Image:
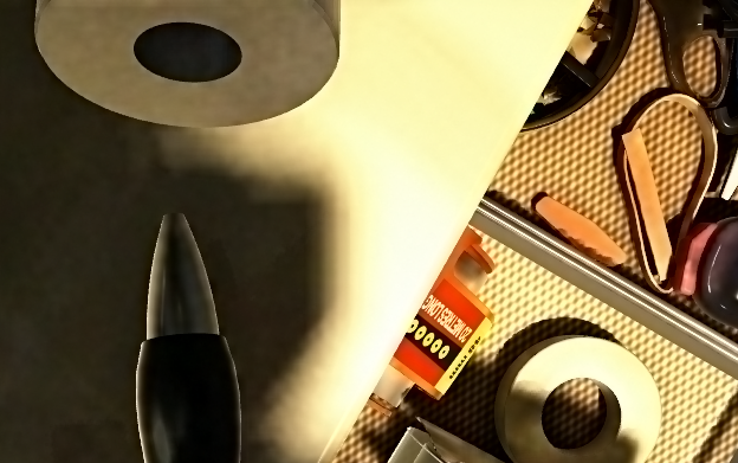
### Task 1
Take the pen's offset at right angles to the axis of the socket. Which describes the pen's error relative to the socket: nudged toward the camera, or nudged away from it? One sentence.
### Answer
It's nudged away from the camera.
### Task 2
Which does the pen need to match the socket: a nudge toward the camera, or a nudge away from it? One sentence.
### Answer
It needs a nudge toward the camera.
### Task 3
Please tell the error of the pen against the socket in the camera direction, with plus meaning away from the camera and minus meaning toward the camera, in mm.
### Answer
+6.2 mm
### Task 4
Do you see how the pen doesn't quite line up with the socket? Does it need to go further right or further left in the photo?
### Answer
It needs to go further right.
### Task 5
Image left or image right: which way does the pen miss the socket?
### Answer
Image left
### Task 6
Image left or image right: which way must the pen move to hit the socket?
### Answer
Image right
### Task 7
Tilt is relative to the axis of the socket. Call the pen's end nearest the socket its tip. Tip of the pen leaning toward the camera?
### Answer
Yes
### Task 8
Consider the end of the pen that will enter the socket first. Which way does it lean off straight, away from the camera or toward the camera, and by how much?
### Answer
Toward the camera, 9°
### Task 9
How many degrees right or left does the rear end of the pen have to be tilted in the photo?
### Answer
7° left.
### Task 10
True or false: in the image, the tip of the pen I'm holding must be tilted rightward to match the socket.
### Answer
True
